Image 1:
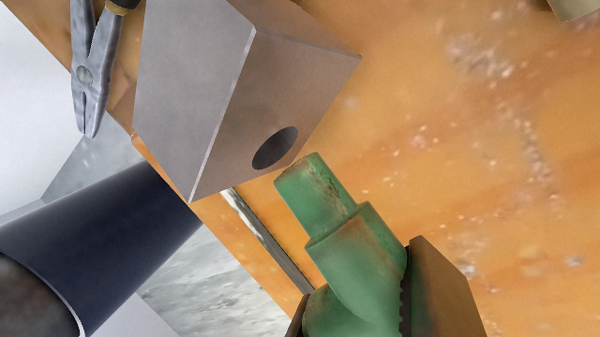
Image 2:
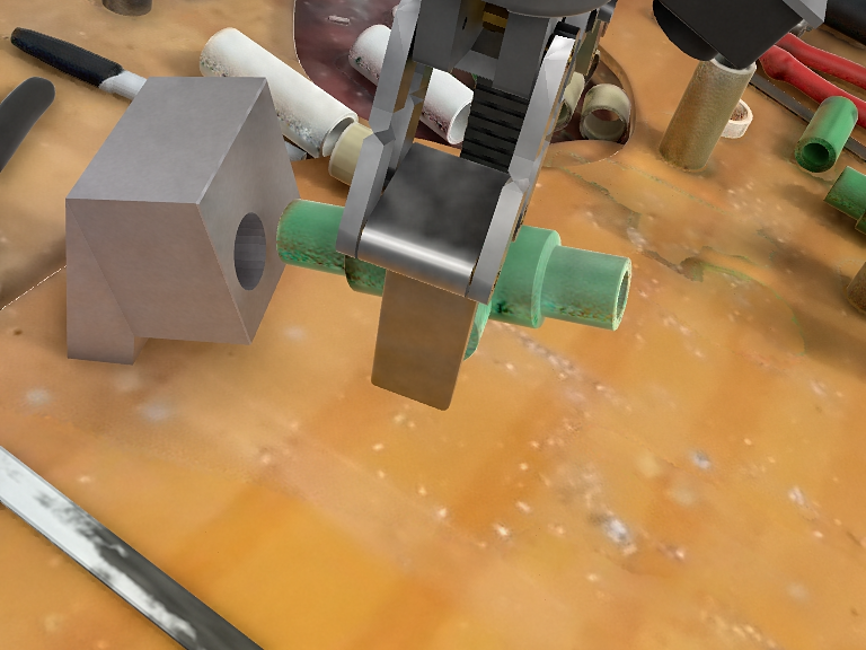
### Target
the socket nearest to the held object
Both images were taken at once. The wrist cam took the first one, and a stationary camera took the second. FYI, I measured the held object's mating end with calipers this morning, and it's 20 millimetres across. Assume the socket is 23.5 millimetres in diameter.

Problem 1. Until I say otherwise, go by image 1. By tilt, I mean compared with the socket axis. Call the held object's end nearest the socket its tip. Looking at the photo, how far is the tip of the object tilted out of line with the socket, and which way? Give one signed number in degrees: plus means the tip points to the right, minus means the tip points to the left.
6°
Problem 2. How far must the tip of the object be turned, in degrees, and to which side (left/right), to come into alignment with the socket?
6 degrees, left
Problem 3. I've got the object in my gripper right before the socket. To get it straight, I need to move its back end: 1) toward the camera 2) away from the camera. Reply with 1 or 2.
1
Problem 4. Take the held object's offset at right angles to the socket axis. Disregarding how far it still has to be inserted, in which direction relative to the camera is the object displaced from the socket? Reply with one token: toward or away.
toward
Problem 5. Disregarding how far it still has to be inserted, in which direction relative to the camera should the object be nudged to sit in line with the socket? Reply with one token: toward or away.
away
